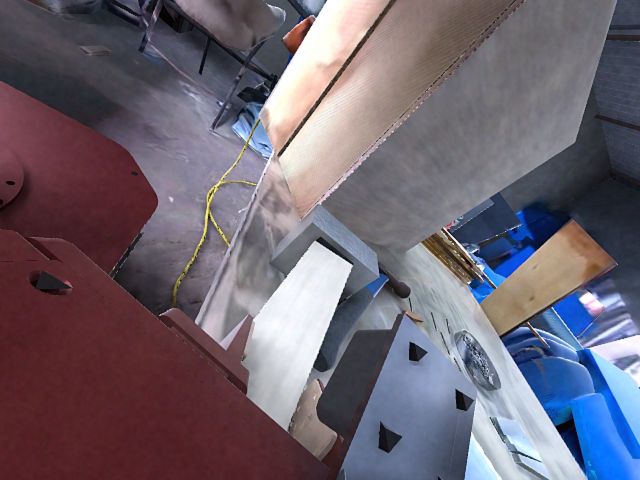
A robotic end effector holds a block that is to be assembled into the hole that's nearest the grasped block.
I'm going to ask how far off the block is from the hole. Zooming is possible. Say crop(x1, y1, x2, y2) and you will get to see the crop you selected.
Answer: crop(170, 160, 480, 470)
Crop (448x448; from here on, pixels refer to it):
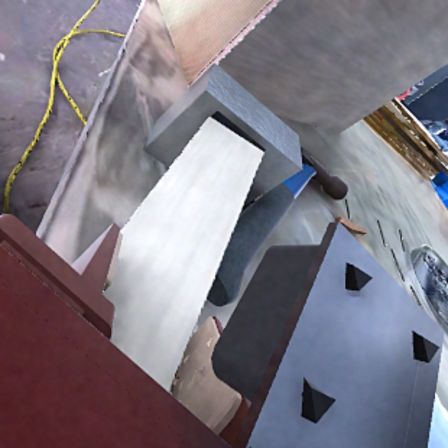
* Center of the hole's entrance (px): (235, 136)
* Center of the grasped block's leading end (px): (233, 139)
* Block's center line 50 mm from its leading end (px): (206, 185)
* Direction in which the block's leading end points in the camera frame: [0.34, -0.46, 0.82]
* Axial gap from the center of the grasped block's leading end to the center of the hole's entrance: 9.5 mm
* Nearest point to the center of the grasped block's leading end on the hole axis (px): (234, 144)
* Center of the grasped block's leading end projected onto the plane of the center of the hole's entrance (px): (234, 131)
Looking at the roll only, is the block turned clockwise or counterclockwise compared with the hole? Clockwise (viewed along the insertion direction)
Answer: Counterclockwise
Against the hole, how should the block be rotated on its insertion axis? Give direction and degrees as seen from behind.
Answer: Clockwise 15°
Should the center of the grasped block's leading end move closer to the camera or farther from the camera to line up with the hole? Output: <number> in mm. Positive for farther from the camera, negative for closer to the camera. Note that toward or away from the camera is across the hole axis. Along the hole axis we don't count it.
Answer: +4.4
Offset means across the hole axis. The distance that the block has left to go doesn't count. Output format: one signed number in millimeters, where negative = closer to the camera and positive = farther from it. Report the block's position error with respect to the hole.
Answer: -4.4
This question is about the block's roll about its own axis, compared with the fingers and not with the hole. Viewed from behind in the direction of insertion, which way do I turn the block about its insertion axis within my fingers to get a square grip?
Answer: Clockwise
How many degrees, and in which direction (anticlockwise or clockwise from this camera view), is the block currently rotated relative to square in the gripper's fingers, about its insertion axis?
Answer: 16°, anticlockwise
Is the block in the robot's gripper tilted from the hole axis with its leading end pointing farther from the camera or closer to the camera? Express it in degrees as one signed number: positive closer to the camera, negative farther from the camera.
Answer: -4
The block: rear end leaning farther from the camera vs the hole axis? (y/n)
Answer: No
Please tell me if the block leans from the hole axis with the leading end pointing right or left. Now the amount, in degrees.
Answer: Right, 13 degrees
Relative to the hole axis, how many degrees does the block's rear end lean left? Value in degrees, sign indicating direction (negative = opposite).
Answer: +13
